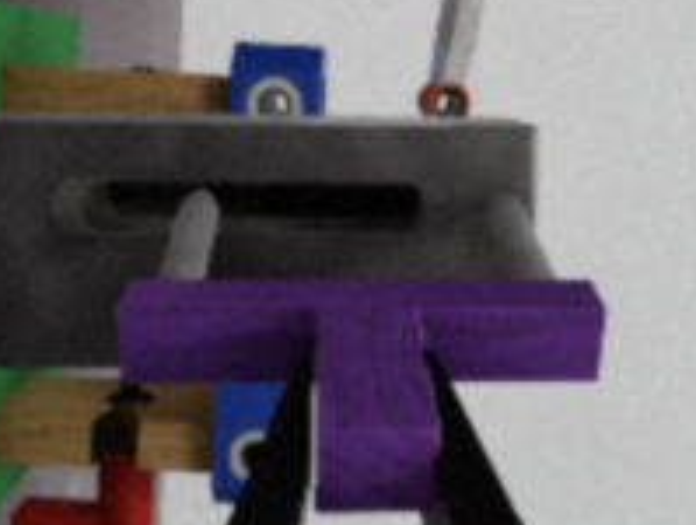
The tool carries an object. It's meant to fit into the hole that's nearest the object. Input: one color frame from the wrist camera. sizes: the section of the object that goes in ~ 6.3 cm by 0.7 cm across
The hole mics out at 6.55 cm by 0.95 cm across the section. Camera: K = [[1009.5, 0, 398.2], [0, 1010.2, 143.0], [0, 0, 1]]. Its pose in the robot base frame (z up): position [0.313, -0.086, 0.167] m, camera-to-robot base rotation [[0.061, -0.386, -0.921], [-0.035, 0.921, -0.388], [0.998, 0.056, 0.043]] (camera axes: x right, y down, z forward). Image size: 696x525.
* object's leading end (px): (353, 197)
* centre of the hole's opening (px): (253, 207)
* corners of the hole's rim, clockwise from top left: (80, 180), (424, 184), (423, 232), (80, 230)
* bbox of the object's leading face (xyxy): [193, 187, 509, 207]
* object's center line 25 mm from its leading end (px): (358, 257)
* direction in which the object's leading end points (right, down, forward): [-0.08, -0.35, 0.94]
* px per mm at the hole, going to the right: 5.2
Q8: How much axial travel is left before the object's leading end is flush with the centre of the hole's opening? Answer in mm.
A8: Can't tell exactly from nearly end-on: probably 0 to 12 mm. A look from the side would settle it.
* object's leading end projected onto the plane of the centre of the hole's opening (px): (353, 195)
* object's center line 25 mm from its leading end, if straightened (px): (352, 216)
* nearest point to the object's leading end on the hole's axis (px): (251, 209)
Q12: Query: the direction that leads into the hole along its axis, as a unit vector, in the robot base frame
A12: [-0.89, -0.45, 0.00]
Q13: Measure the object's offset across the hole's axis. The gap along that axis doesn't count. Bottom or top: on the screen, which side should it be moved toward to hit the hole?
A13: bottom
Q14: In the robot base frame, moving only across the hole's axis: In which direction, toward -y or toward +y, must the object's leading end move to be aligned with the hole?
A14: +y
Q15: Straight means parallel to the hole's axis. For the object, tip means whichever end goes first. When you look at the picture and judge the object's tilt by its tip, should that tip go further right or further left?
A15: The tip should go further right.
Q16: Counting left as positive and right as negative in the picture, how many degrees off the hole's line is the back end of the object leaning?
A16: -2°
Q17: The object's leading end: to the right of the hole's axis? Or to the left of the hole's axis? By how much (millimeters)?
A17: right, 19.1 mm
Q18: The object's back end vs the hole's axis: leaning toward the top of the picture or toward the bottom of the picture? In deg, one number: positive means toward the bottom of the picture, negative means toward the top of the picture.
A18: +16
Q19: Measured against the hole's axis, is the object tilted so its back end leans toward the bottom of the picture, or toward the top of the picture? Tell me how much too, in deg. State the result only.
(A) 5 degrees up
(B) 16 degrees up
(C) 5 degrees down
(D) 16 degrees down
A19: D
